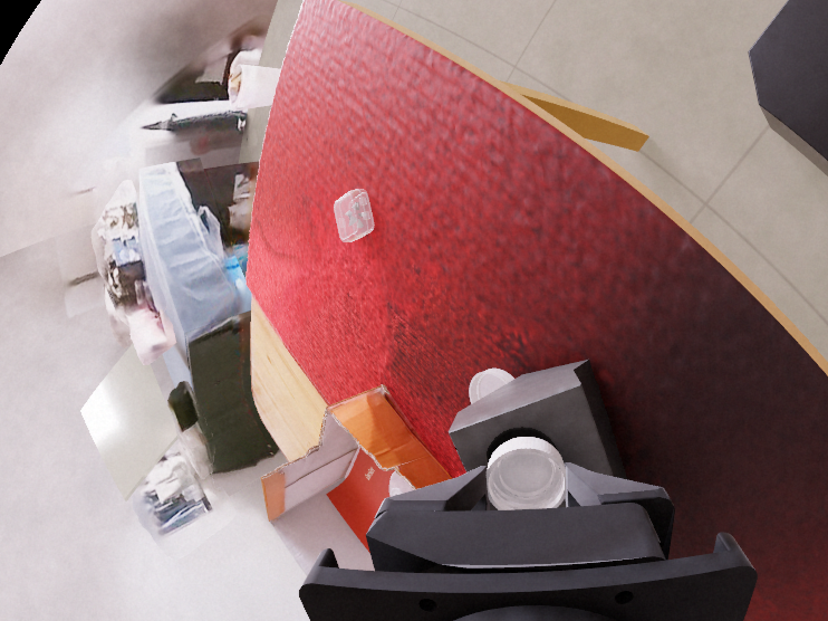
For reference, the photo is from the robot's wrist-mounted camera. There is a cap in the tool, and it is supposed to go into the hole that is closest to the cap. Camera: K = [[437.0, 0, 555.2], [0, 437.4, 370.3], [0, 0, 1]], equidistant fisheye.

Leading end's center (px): (526, 468)
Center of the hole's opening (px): (522, 462)
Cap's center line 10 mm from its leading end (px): (526, 480)
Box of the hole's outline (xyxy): [485, 427, 559, 494]
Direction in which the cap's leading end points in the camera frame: [-0.07, -0.30, 0.95]
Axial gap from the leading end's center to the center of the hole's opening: 12.8 mm
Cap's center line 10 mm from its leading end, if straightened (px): (526, 478)
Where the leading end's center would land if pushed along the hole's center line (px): (525, 457)
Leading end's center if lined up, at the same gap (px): (522, 473)

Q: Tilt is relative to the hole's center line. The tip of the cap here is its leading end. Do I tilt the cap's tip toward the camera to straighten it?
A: No.

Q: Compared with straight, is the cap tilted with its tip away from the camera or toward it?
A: It's tilted with its tip toward the camera.

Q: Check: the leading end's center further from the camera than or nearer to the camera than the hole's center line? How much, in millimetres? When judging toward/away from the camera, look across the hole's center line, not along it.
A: 2.1 mm nearer
